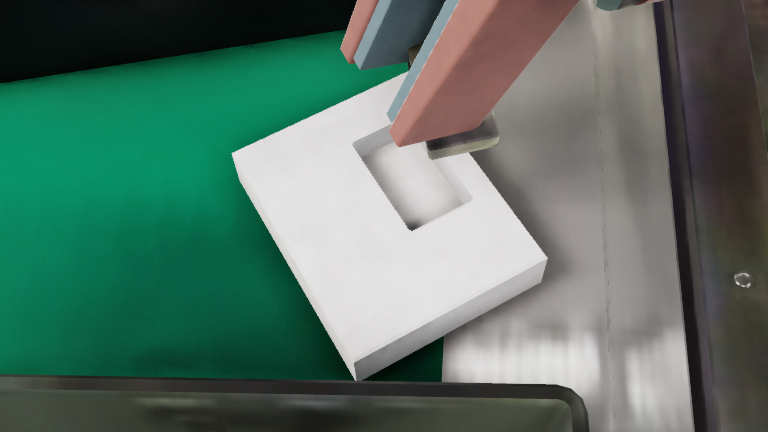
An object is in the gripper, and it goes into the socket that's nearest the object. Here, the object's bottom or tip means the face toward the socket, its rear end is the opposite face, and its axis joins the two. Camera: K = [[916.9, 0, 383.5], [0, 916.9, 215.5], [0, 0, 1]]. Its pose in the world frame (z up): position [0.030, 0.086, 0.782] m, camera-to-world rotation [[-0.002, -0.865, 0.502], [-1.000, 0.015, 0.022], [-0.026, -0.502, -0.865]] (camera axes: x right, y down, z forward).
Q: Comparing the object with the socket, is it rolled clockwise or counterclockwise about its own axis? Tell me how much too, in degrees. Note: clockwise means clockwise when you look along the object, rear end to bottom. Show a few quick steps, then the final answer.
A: Across its bottom, its midline runs from (416, 106) to (485, 92)
Matched to the socket, that would run from (420, 116) to (480, 82)
So it's rolled about 19° clockwise
Final answer: clockwise, 19°

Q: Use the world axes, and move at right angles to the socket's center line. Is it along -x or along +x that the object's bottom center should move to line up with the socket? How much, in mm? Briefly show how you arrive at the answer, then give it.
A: Move right ≈ -8.6 mm, along [-0.05, -1.00, 0.00]
Move farther from the camera ≈ -4.3 mm, along [1.00, -0.05, 0.00]
x: -8.6 × -0.05 + -4.3 × 1.0 = -3.9 mm
Final answer: -x, 3.9 mm

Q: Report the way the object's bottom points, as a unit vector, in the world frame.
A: [0.15, -0.06, -0.99]

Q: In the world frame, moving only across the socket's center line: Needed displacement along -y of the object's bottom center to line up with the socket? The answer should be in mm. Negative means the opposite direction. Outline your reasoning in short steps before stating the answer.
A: Move right ≈ -8.6 mm, along [-0.05, -1.00, 0.00]
Move farther from the camera ≈ -4.3 mm, along [1.00, -0.05, 0.00]
y: -8.6 × -1.0 + -4.3 × -0.05 = 8.8 mm
Final answer: -8.8

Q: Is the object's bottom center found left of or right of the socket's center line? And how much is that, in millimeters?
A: right, 8.6 mm

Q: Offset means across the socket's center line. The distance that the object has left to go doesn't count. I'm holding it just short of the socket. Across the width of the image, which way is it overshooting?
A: To the right.

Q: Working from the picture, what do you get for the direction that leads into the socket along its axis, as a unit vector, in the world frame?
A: [0.00, 0.00, -1.00]

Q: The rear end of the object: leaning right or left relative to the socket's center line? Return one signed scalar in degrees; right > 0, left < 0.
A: -3

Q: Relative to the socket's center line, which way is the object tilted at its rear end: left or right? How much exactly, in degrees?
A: left, 3°

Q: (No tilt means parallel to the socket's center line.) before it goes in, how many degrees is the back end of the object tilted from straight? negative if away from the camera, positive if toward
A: +9°

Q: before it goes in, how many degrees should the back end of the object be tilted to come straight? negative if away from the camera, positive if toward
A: -9°

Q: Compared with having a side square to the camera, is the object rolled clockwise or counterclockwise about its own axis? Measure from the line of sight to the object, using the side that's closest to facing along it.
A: counterclockwise

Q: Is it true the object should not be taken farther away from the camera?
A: Yes

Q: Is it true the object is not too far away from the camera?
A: No

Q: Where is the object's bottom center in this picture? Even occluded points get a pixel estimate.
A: (451, 99)

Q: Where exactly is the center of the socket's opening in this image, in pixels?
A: (411, 170)

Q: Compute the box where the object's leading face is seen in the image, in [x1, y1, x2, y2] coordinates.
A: [404, 41, 499, 160]

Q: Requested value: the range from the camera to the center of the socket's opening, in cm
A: 21.9 cm

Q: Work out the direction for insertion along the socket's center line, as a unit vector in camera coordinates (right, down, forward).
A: [0.03, 0.50, 0.86]

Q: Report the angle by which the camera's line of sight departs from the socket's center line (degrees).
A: 33°

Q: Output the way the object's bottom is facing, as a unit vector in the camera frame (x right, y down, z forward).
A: [0.09, 0.36, 0.93]

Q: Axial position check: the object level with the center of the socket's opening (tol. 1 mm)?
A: no

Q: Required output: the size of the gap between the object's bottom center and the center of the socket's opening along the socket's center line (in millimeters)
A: 22.5 mm

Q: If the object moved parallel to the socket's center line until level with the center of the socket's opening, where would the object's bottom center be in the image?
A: (447, 156)
